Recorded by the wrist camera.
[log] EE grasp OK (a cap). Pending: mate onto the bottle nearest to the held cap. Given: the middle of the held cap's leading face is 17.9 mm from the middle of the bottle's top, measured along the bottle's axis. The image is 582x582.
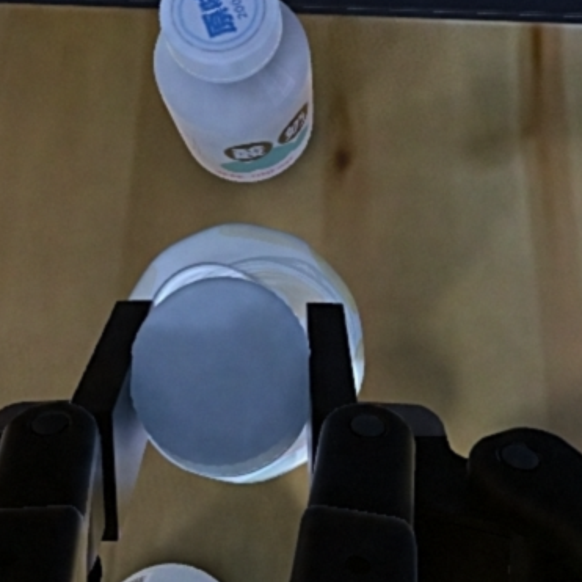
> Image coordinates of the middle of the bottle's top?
(207, 324)

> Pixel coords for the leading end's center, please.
(227, 382)

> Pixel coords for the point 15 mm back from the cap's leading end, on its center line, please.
(218, 364)

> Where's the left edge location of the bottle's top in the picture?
(145, 325)

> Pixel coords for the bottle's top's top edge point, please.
(208, 261)

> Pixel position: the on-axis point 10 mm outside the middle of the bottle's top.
(200, 320)

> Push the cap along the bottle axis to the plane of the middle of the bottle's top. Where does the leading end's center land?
(237, 384)

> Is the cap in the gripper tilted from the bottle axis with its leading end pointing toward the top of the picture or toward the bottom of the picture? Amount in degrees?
Down, 9 degrees

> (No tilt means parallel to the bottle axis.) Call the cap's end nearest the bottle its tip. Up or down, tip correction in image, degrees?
Up 9°

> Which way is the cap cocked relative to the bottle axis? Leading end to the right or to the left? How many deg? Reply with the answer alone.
0 degrees

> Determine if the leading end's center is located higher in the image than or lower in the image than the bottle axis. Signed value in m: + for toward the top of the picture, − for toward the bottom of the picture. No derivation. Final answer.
-0.0112
